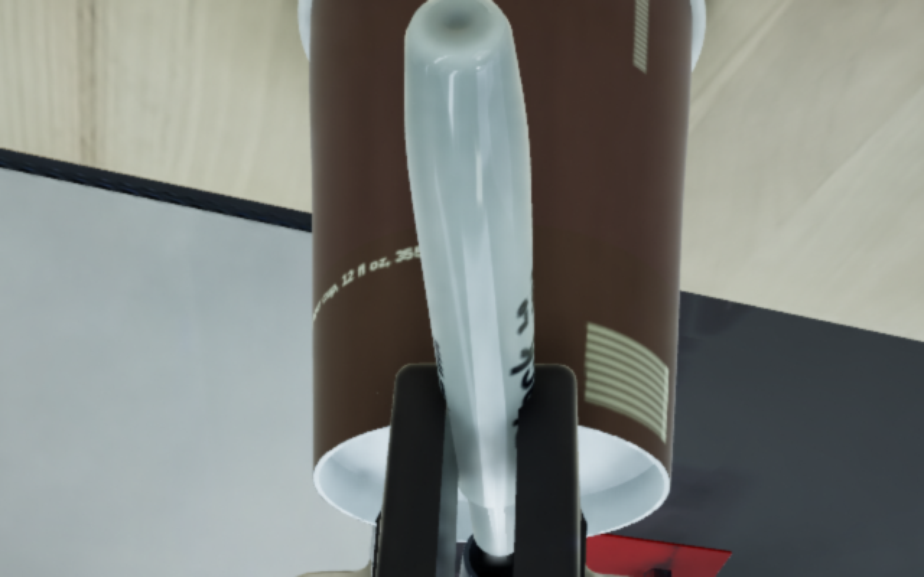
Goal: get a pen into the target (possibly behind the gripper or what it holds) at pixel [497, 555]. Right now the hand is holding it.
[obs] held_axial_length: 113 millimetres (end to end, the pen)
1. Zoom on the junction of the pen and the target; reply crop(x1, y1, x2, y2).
crop(380, 397, 560, 577)
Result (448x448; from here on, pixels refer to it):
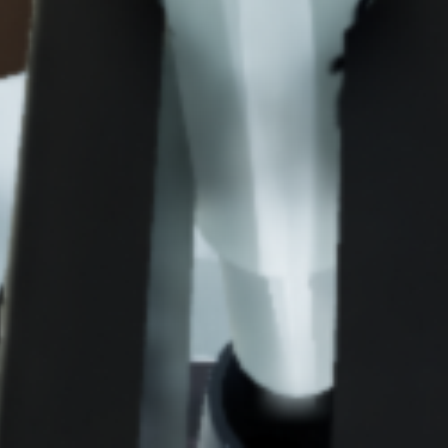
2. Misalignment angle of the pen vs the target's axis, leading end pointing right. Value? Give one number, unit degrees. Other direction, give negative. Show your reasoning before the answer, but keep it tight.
Leading end at (297, 330)
30 mm back along its center line: (283, 157)
If it were straight, that would be at (334, 158)
The difference has a component of 50.3 px left
At about 17.67 px/mm, that's 50.3 / 17.67 = 2.8 mm
Its back end leans asin(2.8 / 30) = 5° that way, so its leading end points right
Answer: +5
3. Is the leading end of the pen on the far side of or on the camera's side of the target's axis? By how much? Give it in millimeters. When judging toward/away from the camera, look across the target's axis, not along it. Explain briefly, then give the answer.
Leading end at (297, 330), target at (291, 395)
Gap along the axis ≈ 19.8 mm
Pushed straight in, it lands at (279, 418)
Its miss has a component of 25.2 px towards the camera
Scale that way ≈ 13.41 px/mm
Offset = 25.2 / 13.41 = 1.9 mm
Answer: 1.9 mm to the camera's side
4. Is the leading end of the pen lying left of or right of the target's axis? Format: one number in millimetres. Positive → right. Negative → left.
-0.5
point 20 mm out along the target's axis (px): (311, 304)
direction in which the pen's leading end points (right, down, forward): [0.06, 0.52, 0.85]
